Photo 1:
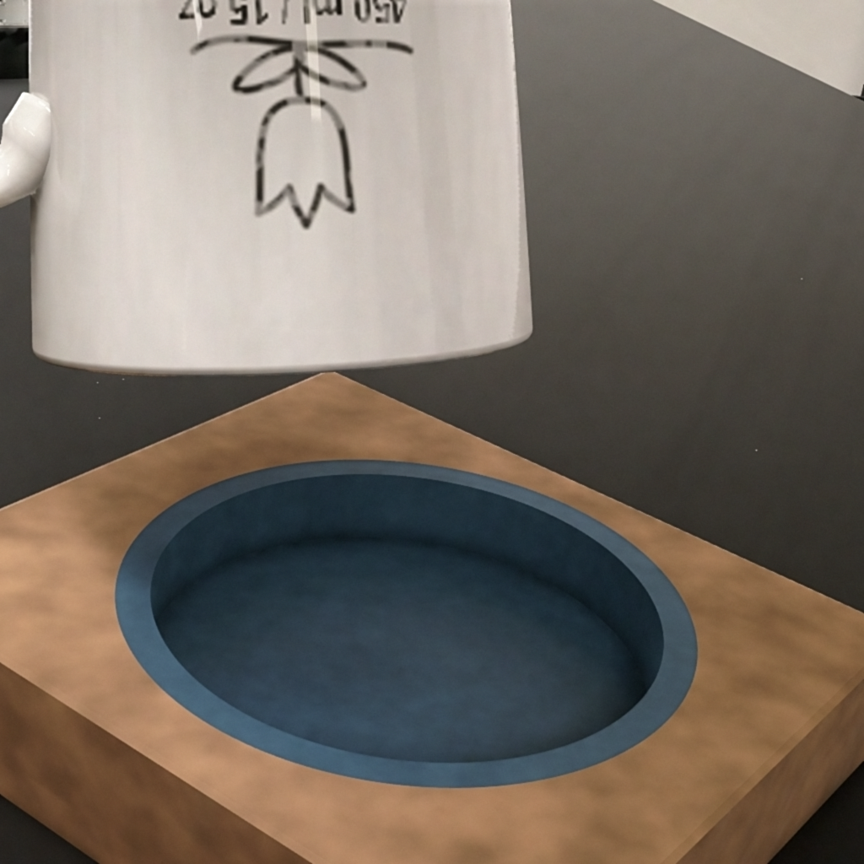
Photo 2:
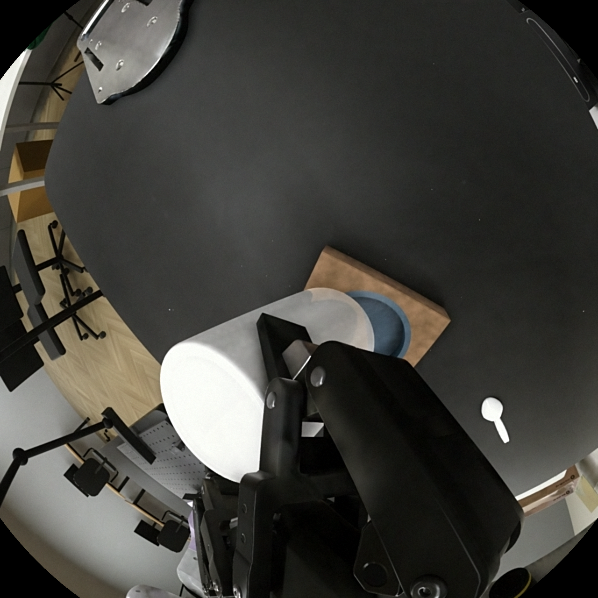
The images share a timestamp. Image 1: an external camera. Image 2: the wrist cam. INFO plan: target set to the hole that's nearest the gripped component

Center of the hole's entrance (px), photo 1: x=409, y=600
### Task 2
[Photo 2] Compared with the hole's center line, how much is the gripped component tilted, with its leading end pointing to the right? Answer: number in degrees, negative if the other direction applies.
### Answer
13
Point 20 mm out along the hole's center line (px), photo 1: x=424, y=498
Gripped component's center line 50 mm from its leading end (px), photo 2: x=295, y=360
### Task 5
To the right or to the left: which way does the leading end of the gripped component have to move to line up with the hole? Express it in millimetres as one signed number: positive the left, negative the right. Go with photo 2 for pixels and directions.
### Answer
-32
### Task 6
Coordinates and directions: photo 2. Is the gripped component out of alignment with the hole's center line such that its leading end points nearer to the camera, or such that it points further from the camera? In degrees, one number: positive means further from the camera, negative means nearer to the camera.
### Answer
14
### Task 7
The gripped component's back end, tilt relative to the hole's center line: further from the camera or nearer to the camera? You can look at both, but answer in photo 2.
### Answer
Nearer
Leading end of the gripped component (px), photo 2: x=322, y=339
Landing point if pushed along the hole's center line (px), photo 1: x=269, y=512
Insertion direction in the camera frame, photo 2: [0.24, -0.41, 0.88]
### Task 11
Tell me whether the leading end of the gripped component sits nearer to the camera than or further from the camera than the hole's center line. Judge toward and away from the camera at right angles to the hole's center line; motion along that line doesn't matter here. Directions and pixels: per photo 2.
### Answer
Nearer
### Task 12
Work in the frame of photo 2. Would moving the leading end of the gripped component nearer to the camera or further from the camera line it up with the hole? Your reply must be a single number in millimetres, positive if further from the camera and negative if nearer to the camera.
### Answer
15
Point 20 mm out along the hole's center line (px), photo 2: x=358, y=351
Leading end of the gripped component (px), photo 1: x=285, y=343
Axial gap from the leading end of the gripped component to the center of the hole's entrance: 34 mm
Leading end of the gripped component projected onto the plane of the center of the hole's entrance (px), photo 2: x=328, y=319
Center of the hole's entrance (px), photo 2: x=359, y=338
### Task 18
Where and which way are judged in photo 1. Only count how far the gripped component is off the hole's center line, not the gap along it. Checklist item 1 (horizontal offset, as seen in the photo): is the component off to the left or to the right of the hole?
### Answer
Left
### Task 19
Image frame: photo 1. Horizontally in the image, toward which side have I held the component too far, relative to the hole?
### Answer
The left.
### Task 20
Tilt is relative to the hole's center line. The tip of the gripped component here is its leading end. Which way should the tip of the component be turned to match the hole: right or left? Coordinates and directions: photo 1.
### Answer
Left
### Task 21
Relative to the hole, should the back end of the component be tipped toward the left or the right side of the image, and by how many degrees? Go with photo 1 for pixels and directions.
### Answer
Toward the right side, 9 degrees
